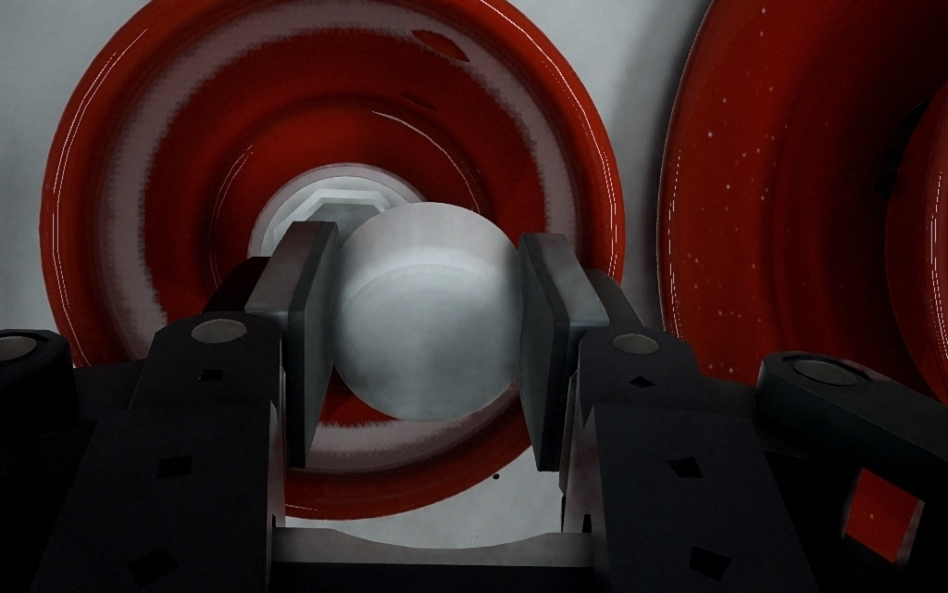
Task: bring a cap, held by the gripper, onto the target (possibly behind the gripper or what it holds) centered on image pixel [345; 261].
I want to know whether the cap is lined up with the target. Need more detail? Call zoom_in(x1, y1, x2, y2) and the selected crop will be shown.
zoom_in(70, 0, 610, 540)
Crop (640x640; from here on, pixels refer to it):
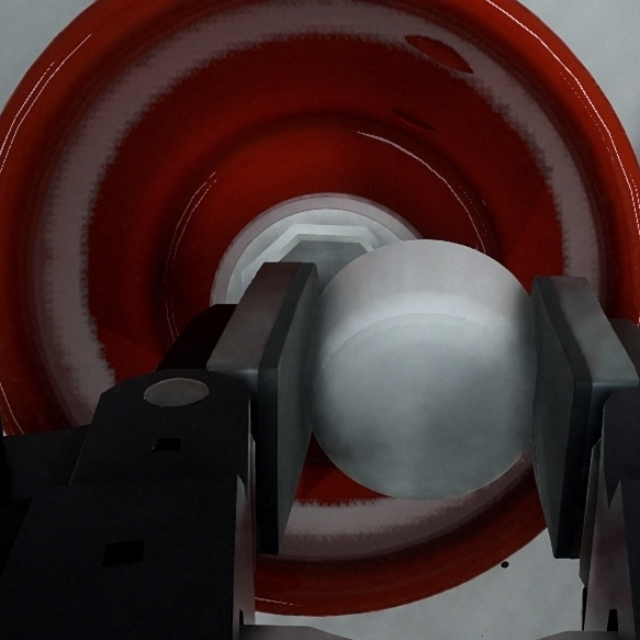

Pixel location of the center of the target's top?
(326, 309)

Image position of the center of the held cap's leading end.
(425, 350)

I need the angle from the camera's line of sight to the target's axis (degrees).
1

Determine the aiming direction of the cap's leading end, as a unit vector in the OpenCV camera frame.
[-0.05, -0.47, 0.88]

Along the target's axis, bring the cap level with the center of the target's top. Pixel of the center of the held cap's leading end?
(419, 347)

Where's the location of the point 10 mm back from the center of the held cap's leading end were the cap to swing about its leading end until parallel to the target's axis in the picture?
(432, 353)

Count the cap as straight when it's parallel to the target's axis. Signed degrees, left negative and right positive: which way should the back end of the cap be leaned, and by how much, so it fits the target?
+5°

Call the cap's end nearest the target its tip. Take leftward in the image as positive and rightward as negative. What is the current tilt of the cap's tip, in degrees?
-5°

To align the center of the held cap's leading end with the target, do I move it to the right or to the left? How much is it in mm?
13.4 mm left

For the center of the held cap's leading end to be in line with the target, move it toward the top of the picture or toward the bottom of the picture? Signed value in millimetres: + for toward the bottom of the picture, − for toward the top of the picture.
-5.6

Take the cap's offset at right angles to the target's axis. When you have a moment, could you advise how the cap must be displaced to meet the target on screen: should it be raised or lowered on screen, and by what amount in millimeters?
Raised, 5.6 mm

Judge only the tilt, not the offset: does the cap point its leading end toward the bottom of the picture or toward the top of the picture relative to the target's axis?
up

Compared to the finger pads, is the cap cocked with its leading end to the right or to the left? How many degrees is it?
0 degrees

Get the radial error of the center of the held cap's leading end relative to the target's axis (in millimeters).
14.5
